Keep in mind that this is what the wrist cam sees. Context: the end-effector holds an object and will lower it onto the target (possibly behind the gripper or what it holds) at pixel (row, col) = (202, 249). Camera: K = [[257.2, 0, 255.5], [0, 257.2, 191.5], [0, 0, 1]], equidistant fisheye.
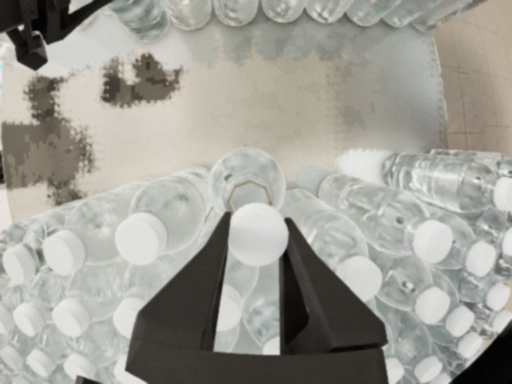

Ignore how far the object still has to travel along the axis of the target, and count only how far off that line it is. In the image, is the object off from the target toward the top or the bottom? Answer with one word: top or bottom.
bottom

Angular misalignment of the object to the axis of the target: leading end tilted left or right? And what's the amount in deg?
Left, 1°

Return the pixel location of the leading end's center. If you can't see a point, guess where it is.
(256, 230)

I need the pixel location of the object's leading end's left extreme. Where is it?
(228, 230)

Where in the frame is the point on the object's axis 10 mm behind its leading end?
(258, 236)

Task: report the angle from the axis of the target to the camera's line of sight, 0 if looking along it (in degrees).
12°

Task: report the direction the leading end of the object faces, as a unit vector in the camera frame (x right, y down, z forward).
[-0.07, -0.13, 0.99]

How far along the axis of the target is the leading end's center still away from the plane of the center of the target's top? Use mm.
Unclear when looking along the axis: about 0 to 8 mm. A side view would help.

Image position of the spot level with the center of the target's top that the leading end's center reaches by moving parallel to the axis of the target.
(255, 227)

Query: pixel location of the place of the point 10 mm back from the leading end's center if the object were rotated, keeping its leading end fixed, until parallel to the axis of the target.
(257, 236)
